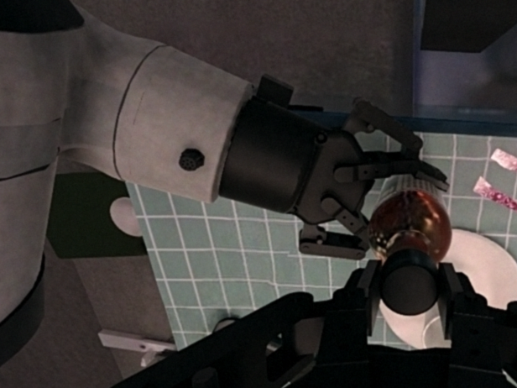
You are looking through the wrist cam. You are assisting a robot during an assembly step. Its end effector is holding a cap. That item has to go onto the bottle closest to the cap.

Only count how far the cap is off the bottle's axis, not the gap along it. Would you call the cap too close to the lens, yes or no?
Yes
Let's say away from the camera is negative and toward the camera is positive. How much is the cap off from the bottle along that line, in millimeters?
+4.9 mm
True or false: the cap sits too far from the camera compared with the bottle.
False
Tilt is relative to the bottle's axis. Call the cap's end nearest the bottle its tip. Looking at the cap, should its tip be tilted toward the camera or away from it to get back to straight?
toward
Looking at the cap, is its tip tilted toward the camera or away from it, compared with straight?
away
